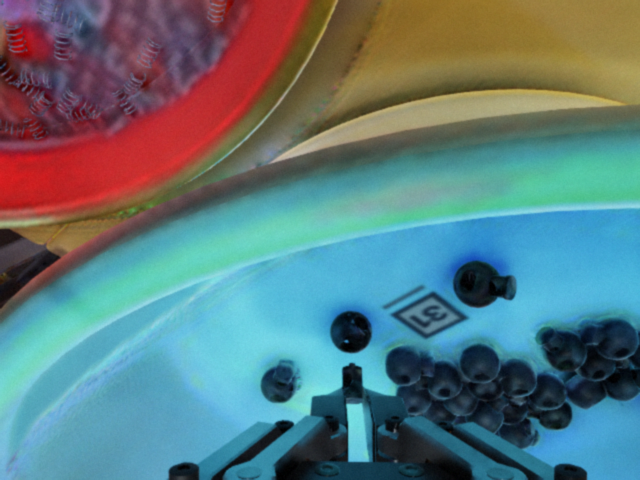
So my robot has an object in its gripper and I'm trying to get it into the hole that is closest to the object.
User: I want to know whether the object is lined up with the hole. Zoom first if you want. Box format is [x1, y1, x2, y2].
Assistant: [280, 300, 380, 400]
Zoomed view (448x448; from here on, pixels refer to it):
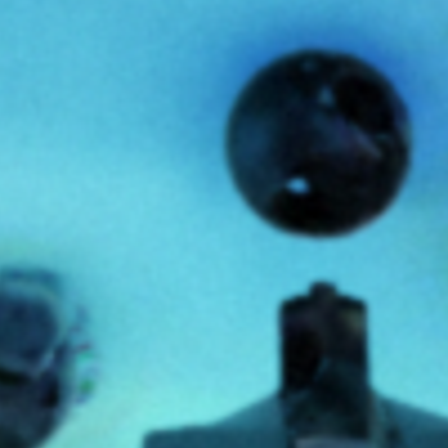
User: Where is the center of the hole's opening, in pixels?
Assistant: [319, 205]
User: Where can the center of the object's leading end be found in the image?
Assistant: [322, 286]
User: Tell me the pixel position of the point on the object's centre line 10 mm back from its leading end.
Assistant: [325, 393]
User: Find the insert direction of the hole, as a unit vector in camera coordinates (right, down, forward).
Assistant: [0.03, -0.71, 0.70]
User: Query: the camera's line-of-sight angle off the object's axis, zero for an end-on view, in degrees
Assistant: 70°
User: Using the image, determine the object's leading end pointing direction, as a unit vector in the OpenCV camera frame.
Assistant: [0.00, -0.84, 0.54]
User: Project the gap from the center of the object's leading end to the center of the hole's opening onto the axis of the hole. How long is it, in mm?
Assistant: 7.7 mm
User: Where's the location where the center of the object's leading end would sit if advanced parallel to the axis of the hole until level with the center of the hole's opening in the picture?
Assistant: [321, 215]
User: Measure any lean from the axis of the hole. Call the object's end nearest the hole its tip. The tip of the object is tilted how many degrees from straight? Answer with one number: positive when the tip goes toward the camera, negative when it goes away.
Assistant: +12°
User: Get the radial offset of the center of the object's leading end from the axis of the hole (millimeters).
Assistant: 1.6 mm
